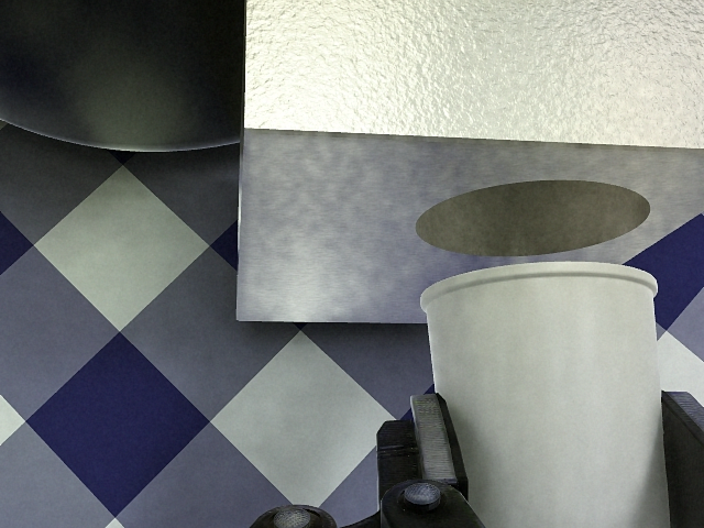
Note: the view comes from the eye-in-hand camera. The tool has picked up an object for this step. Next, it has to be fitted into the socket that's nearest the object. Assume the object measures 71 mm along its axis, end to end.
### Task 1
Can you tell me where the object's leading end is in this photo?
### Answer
(535, 292)
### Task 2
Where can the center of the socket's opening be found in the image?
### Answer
(530, 223)
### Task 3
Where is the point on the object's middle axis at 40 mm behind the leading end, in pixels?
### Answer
(553, 499)
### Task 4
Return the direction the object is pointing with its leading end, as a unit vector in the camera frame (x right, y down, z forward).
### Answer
[-0.02, -0.96, 0.28]
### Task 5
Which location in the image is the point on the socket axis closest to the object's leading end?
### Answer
(536, 297)
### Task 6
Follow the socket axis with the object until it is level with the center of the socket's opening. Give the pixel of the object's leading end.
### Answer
(528, 215)
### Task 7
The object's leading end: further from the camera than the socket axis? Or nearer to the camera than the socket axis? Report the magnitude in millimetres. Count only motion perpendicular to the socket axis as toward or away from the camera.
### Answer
nearer, 4.6 mm
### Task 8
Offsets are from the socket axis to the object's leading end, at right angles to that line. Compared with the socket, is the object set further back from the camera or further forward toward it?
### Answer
Further forward
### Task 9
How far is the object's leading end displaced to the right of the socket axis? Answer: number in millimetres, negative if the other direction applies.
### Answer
-0.1
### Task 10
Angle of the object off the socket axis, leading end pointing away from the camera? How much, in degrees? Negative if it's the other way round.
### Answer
-0.7
